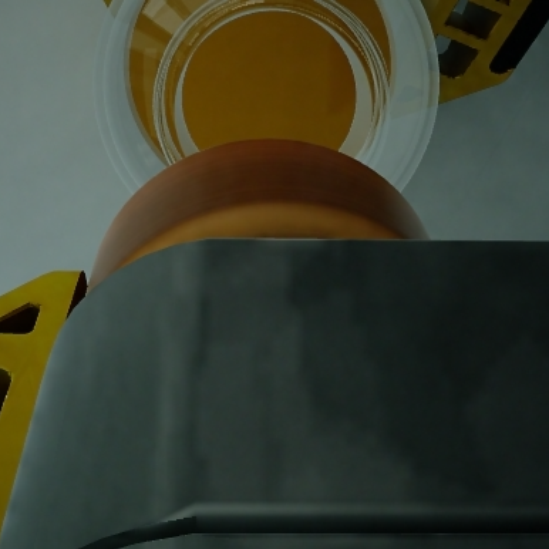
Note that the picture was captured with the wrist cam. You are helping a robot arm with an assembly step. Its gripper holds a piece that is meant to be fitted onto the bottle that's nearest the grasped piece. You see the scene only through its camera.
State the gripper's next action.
Tilt the piece's rear end 9° toward the top of the picture, pivoting on its leading end. Shift the piece 0.16 cm to the right and 2.48 cm toward the top of the picture. Then slide it straight on.
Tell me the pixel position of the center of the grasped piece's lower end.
[265, 302]
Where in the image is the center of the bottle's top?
[273, 114]
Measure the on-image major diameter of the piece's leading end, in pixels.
346 px
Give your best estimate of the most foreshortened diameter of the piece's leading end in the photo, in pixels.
308 px
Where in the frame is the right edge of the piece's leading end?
[436, 299]
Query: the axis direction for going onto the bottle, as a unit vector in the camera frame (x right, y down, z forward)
[-0.02, -0.29, 0.96]
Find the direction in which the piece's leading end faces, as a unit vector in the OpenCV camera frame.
[-0.04, -0.44, 0.90]
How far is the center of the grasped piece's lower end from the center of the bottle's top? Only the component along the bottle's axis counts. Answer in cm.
Unclear from nearly end-on: probably 0.90 to 2.50 cm. A side view would settle it.
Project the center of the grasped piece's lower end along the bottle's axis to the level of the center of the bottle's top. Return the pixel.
[262, 272]
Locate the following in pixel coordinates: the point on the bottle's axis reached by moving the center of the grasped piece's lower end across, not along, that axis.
[277, 127]
